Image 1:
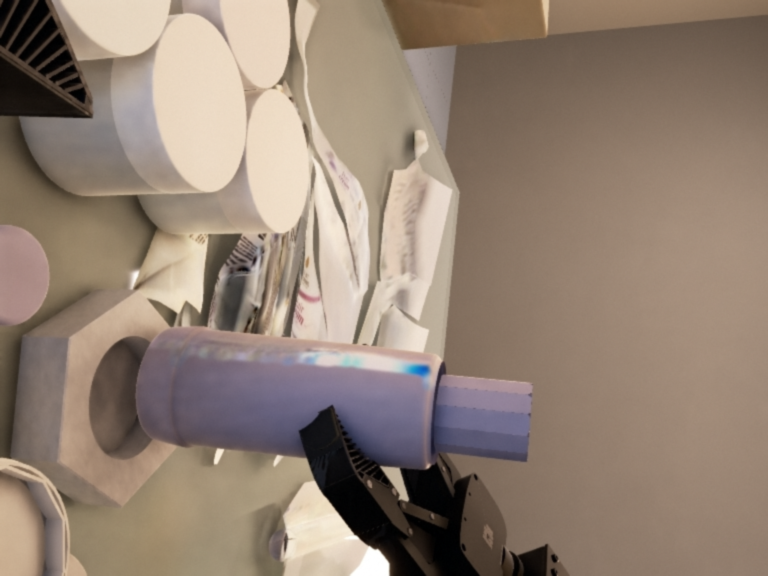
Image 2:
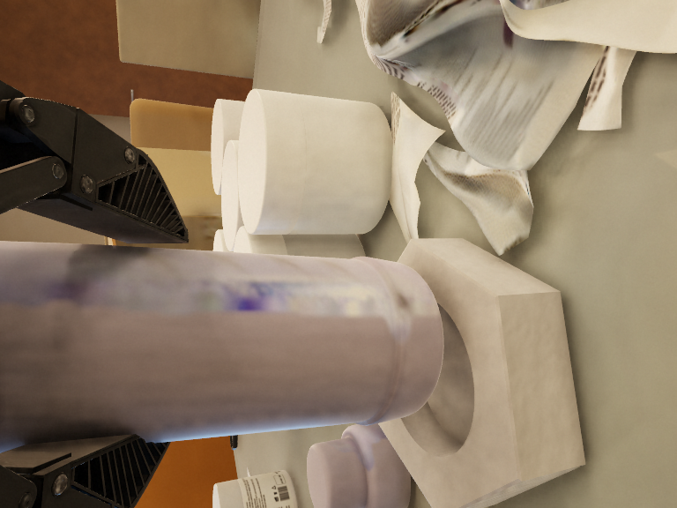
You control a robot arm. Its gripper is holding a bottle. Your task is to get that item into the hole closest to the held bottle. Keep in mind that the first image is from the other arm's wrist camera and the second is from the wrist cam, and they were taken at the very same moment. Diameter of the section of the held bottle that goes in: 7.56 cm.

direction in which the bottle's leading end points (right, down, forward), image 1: [-0.98, -0.07, 0.21]
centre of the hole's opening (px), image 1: (131, 397)
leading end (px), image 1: (162, 382)
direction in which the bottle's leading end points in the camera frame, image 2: [0.89, 0.07, 0.45]
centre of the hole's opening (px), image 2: (423, 373)
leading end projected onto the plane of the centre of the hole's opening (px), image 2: (419, 335)
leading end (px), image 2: (400, 337)
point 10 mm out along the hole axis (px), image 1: (144, 398)
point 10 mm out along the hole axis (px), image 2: (406, 375)
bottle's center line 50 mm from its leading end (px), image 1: (235, 390)
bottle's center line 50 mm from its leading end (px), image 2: (305, 339)
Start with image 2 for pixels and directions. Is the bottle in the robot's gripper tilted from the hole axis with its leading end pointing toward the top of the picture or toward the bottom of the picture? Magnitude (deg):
down, 3°
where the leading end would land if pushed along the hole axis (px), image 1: (147, 381)
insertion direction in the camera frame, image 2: [0.93, -0.02, 0.38]
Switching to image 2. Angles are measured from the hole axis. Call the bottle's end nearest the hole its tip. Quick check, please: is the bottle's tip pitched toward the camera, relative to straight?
No
